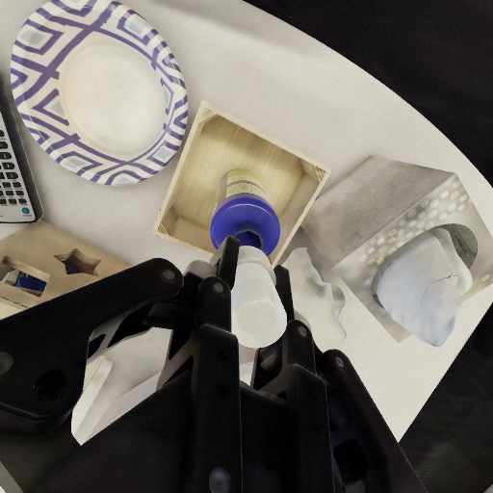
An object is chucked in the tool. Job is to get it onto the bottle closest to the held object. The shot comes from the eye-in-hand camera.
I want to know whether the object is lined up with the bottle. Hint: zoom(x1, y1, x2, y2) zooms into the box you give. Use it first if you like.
zoom(130, 190, 320, 380)
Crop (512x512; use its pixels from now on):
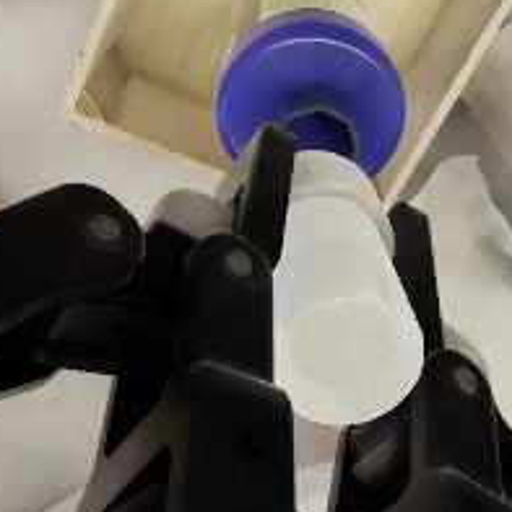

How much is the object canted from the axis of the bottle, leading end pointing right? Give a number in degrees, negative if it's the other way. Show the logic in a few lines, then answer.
Leading end at (310, 215)
50 mm back along its center line: (346, 358)
If it were straight, that would be at (327, 388)
The difference has a component of 22.4 px right
At about 7.22 px/mm, that's 22.4 / 7.22 = 3.1 mm
Its tail end leans asin(3.1 / 50) = 4° that way, so its leading end points left
Answer: -4

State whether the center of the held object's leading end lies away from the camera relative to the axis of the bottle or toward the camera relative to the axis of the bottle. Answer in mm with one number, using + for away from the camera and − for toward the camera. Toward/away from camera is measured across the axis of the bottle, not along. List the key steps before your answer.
Leading end at (310, 215), bottle at (316, 147)
Gap along the axis ≈ 33.9 mm
Pushed straight on, it lands at (303, 147)
Its miss has a component of 1.6 px toward the camera
Scale that way ≈ 3.77 px/mm
Offset = 1.6 / 3.77 = 0.4 mm
Answer: -0.4

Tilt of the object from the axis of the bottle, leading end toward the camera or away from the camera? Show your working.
If it were straight, the object would be seen about 29° from end-on
It's seen about 24° from end-on
Its tail end leans 29 - 24 = 5° toward the camera, so its leading end points away from the camera
Answer: away

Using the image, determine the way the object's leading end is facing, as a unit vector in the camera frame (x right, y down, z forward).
[-0.11, -0.32, 0.94]
